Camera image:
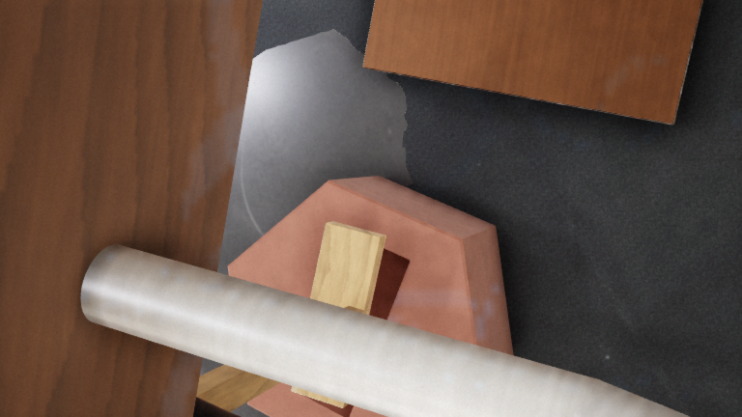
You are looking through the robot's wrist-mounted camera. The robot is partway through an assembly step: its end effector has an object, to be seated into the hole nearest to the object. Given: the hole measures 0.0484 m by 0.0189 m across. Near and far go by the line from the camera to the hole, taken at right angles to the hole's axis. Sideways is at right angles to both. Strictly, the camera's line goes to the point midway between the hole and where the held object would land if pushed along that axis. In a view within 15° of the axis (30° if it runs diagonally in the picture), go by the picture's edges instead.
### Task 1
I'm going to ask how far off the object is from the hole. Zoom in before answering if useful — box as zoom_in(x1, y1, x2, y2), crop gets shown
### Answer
zoom_in(160, 67, 510, 417)
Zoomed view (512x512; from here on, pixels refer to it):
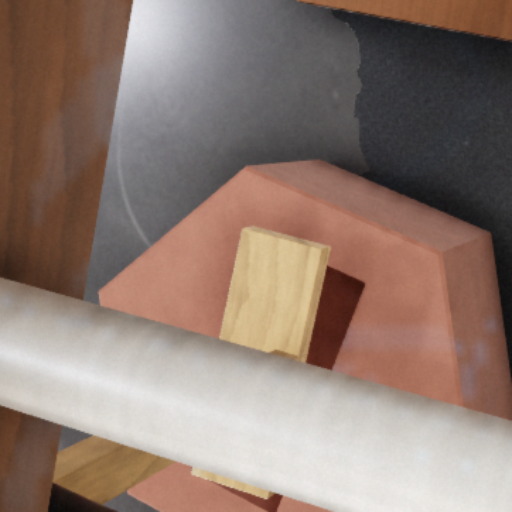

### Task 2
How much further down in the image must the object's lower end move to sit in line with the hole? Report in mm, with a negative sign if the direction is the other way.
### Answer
4.1

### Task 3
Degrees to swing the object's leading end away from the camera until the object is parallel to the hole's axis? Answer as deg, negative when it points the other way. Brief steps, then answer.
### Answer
Leading end at (265, 359)
50 mm back along its center line: (135, 421)
If it were straight, that would be at (126, 423)
The difference has a component of 8.7 px closer to the camera
At about 6.46 px/mm, that's 8.7 / 6.46 = 1.3 mm
Its rear end leans asin(1.3 / 50) = 1° that way, so its leading end points farther from the camera
Answer: -1

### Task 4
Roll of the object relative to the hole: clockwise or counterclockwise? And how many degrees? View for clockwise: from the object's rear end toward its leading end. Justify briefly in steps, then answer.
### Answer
Across its leading end, its midline runs from (239, 479) to (291, 235)
Matched to the hole, that would run from (221, 472) to (310, 242)
So it's rolled about 9° counterclockwise
Answer: 9° counterclockwise

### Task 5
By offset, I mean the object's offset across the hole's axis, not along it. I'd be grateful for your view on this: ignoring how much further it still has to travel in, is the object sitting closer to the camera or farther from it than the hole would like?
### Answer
closer

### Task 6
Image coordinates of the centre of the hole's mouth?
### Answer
(275, 379)

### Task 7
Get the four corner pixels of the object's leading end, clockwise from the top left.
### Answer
(252, 225), (331, 246), (277, 492), (202, 467)

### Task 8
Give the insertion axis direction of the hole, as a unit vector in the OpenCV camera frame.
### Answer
[0.34, -0.06, 0.94]

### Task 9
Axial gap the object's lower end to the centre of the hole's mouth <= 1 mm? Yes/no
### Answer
no

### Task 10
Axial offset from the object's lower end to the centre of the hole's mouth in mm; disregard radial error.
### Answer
18.4 mm

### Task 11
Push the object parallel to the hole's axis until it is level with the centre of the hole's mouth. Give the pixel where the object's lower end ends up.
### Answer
(302, 341)

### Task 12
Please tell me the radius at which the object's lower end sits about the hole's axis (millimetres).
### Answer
9.2
